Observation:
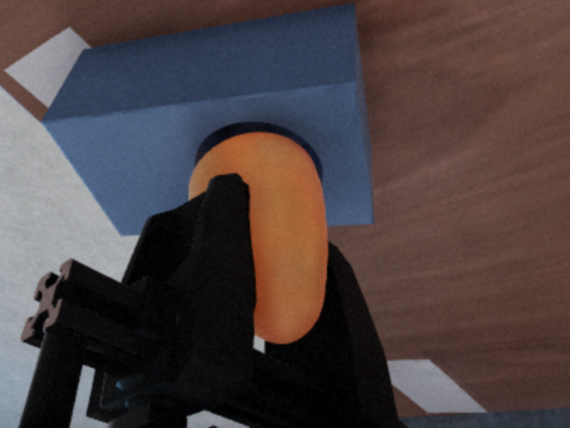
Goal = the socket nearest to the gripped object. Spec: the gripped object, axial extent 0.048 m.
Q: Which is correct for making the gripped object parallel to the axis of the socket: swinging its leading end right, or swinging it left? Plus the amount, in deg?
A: 14.4 degrees right
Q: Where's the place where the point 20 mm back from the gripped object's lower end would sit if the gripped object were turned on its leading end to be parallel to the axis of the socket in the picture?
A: (243, 244)
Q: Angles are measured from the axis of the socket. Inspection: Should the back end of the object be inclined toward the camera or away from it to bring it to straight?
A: The back end should be inclined 8.4° away from the camera.
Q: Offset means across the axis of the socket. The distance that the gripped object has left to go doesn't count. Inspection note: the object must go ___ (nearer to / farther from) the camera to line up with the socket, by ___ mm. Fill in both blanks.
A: Farther from, 4.7 mm
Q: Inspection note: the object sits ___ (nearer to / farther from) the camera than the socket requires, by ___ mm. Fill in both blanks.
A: Nearer to, 4.7 mm
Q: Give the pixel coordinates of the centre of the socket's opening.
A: (258, 171)
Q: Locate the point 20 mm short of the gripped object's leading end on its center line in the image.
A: (264, 238)
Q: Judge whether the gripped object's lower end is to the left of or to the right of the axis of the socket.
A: left
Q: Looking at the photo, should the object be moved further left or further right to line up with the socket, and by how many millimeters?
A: Further right, 1.0 mm
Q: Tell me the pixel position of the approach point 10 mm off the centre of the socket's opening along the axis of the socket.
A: (254, 197)
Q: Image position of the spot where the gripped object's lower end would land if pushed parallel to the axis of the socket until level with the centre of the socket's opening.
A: (257, 160)
